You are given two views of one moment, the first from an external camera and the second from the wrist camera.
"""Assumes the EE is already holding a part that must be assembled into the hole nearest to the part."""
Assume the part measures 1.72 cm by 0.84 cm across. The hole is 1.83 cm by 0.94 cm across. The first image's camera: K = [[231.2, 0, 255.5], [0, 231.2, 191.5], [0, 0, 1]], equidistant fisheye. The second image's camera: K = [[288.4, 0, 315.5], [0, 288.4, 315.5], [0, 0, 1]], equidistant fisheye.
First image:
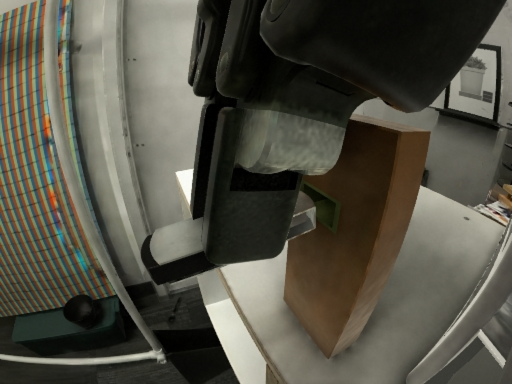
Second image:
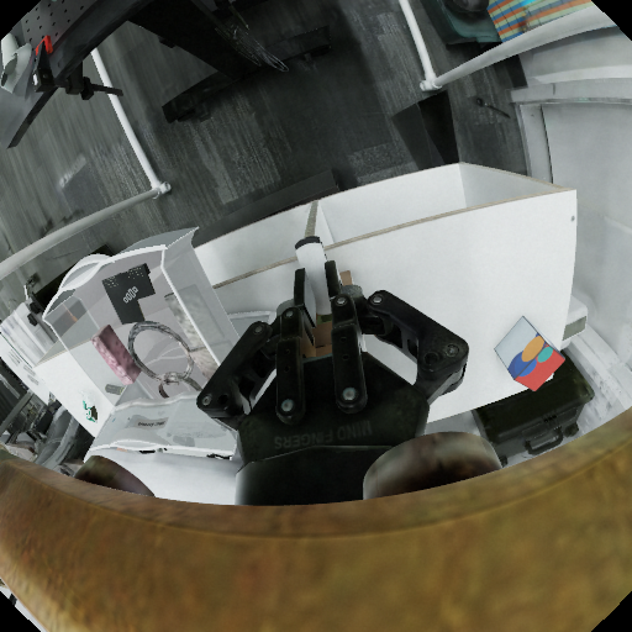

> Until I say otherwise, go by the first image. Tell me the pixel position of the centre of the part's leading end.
[308, 202]
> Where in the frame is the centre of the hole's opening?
[317, 204]
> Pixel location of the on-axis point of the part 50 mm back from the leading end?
[162, 255]
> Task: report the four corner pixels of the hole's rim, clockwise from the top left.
[303, 183], [336, 203], [332, 228], [302, 205]
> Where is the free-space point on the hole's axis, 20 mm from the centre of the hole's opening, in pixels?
[267, 217]
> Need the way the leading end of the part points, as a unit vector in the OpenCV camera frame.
[0.90, -0.30, 0.31]
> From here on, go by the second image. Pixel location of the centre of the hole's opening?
[332, 316]
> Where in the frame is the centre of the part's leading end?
[330, 313]
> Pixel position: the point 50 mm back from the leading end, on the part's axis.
[309, 246]
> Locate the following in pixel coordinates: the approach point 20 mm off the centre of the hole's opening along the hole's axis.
[324, 292]
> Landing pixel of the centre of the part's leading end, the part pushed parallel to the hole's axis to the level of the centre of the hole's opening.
[332, 318]
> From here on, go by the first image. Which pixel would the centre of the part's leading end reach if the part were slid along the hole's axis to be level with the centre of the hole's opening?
[318, 200]
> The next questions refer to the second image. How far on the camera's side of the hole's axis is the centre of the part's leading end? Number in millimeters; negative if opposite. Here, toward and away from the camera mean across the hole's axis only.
2
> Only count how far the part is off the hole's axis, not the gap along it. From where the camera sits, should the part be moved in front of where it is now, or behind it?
behind
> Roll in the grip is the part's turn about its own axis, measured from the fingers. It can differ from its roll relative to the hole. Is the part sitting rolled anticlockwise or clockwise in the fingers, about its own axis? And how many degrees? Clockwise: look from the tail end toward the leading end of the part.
Anticlockwise, 0.3°
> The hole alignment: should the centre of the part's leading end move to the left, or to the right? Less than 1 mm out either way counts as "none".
none
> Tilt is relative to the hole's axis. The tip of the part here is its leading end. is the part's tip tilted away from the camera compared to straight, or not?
no
